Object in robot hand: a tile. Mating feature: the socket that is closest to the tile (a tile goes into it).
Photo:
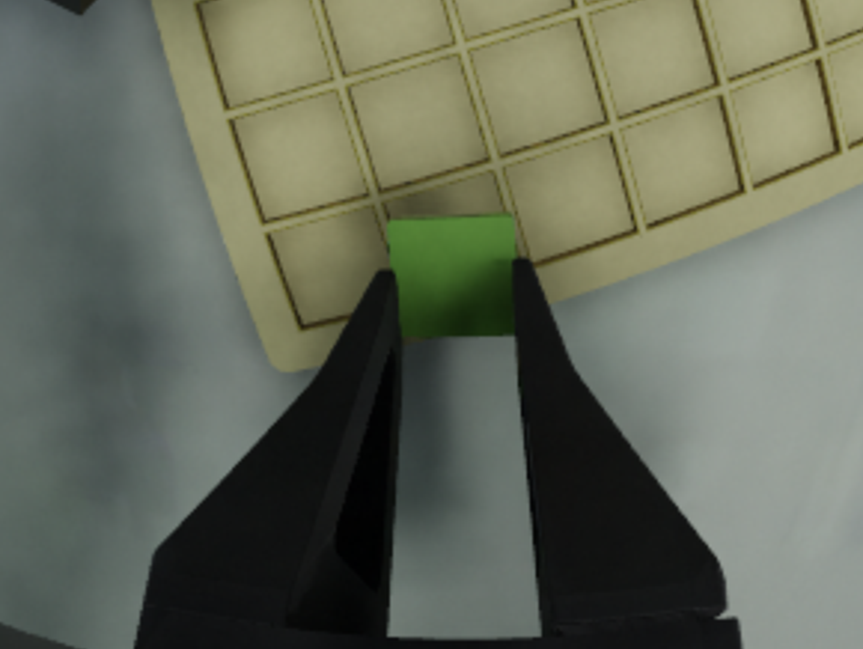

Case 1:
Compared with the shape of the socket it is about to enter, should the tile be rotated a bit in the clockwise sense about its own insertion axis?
No
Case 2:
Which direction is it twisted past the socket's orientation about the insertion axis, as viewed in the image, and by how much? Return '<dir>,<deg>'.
clockwise,12
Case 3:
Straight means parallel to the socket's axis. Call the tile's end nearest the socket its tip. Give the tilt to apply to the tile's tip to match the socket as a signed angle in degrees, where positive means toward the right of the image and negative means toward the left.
-10°
